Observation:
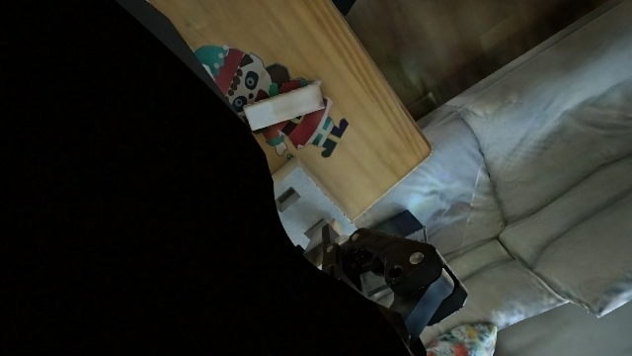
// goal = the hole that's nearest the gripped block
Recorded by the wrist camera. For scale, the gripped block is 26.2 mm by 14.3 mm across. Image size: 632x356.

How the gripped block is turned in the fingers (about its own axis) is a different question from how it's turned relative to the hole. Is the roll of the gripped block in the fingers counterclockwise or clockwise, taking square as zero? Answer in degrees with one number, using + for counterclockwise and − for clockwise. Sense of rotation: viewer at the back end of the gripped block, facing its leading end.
-1
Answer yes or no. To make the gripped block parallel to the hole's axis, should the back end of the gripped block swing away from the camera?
Yes
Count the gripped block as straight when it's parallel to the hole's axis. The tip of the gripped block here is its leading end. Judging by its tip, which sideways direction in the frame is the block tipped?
Right
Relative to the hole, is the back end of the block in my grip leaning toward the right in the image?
No
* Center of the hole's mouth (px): [317, 230]
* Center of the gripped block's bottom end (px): [328, 230]
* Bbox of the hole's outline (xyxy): [303, 217, 331, 241]
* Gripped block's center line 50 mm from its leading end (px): [323, 244]
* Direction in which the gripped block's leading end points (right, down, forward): [0.14, -0.04, 0.99]
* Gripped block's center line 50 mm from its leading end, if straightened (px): [339, 260]
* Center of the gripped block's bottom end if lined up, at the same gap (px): [317, 232]
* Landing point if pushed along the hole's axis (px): [327, 227]
